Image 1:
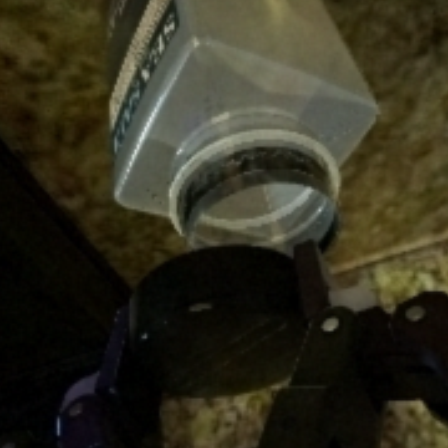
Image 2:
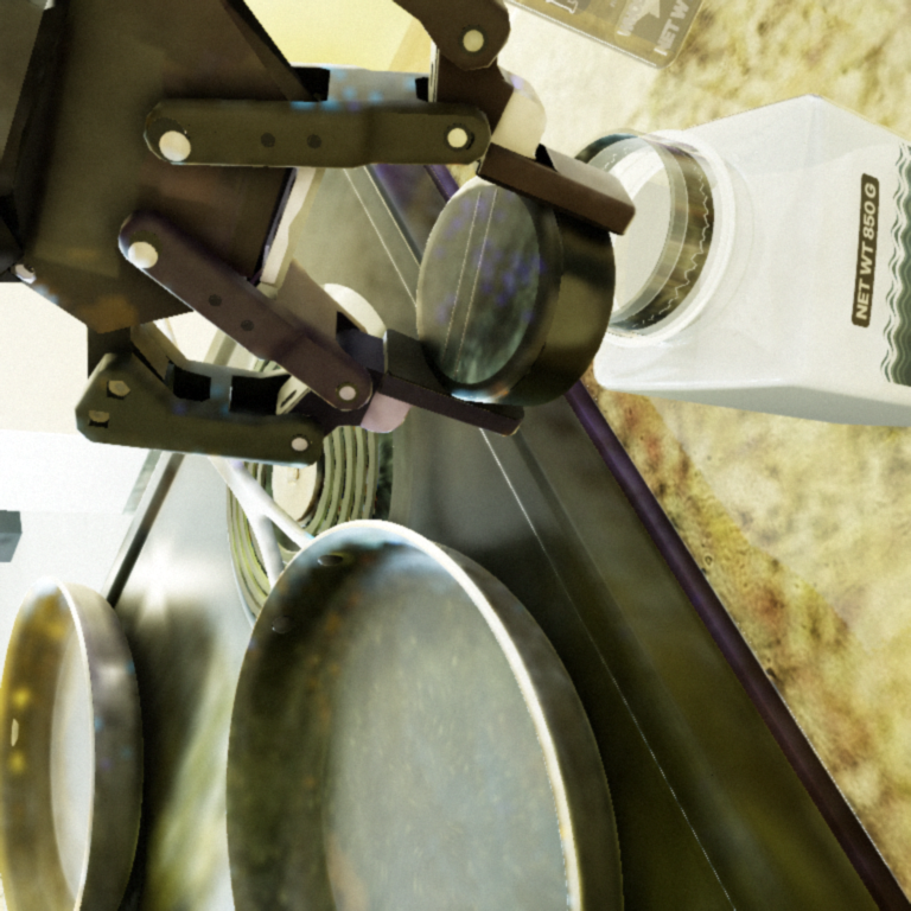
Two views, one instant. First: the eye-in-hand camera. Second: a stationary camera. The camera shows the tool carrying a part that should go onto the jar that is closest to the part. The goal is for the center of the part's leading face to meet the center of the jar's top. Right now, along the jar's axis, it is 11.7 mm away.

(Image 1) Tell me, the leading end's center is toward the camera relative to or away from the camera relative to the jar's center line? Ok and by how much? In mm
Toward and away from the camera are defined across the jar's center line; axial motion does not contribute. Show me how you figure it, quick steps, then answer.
Image 1: leading end at (221, 300), jar at (265, 237)
Image 2: leading end at (539, 296), jar at (599, 227)
Let g be the gap along the axis, d the offset away from image 1's camera, and s the offset to the right in image 1
s ≈ -17.0 mm
In image 1 it looks 15.1 mm out along the axis: 0.79 g + 0.62 d + 0.04 s = 15.1
In image 2 it looks 9.4 mm out along the axis: 0.74 g - 0.55 d - 0.39 s = 9.4
Solving: g = 11.6 mm, d = 10.6 mm
Answer: away, 10.6 mm

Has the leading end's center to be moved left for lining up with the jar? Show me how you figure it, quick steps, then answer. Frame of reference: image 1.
Leading end at (221, 300), jar at (265, 237)
Gap along the axis ≈ 11.7 mm
Pushed straight on, it lands at (216, 269)
Its miss has a component of 55.0 px left
Scale that way ≈ 3.23 px/mm
Offset = 55.0 / 3.23 = 17.0 mm
Answer: no

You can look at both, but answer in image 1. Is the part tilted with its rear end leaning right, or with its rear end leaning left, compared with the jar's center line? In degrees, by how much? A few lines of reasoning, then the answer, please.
Leading end at (221, 300)
10 mm back along its center line: (226, 328)
If it were straight, that would be at (227, 328)
The difference has a component of 1.0 px left
At about 3.43 px/mm, that's 1.0 / 3.43 = 0.3 mm
Its rear end leans asin(0.3 / 10) = 2° that way, so its leading end points right
Answer: left, 2 deg
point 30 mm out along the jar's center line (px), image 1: (287, 322)
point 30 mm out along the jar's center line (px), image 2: (507, 200)
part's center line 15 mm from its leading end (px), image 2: (490, 288)
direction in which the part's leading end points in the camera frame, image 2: [0.82, 0.05, 0.57]
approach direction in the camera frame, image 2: [0.80, 0.06, 0.59]
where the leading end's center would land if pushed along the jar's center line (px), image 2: (573, 304)
